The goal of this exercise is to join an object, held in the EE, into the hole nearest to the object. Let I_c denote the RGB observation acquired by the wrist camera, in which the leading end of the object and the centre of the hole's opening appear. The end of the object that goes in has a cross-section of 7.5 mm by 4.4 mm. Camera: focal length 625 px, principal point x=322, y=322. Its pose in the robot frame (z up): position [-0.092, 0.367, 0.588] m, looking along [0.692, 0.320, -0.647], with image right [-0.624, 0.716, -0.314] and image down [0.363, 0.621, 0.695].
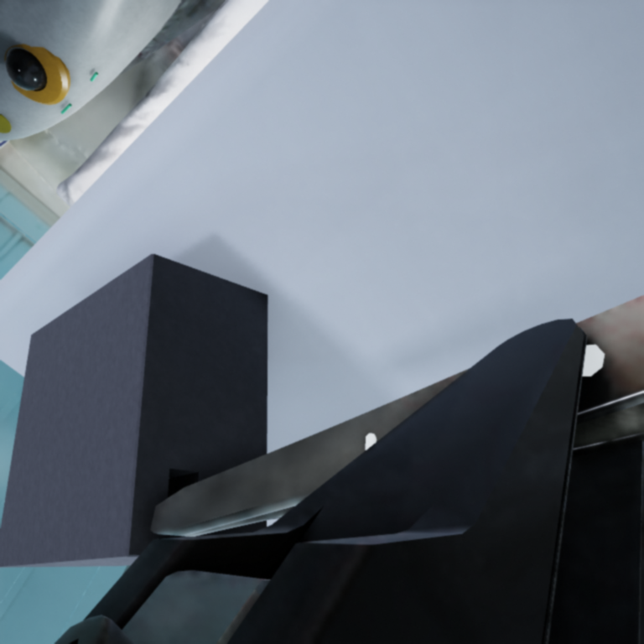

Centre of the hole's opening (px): x=182, y=497
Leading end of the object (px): x=159, y=521
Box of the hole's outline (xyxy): [166, 468, 198, 526]
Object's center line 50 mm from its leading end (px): x=457, y=429
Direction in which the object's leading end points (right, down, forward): [-0.74, 0.36, 0.56]
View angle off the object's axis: 36°
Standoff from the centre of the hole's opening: 2 mm
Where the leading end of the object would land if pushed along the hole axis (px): x=153, y=522
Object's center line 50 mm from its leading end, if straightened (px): x=448, y=479
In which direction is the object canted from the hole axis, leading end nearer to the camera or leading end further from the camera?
Nearer
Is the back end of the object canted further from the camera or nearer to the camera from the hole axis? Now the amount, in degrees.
Further, 5°
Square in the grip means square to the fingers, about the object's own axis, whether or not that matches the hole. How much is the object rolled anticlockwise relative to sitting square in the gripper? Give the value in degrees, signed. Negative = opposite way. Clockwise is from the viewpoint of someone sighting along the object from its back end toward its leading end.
+27
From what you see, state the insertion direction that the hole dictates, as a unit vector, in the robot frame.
[0.99, -0.12, 0.00]
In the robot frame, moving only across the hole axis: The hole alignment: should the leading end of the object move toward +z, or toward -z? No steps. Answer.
-z
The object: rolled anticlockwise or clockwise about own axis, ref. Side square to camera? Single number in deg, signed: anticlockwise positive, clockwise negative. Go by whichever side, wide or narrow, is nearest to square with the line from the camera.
-30
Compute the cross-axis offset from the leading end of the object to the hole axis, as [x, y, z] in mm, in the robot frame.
[0.3, 2.4, -5.6]
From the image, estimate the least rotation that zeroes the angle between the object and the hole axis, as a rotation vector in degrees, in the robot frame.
[1, 7, 0]
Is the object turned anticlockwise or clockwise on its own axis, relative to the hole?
Clockwise
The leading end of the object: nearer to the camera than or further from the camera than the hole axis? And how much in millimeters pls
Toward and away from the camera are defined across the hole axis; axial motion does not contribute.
Nearer, 5 mm
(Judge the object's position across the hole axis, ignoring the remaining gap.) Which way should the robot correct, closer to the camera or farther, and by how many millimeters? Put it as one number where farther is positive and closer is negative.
+5 mm
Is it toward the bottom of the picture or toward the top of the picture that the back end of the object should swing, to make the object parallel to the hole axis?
Down
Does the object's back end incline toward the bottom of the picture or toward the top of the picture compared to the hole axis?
Up
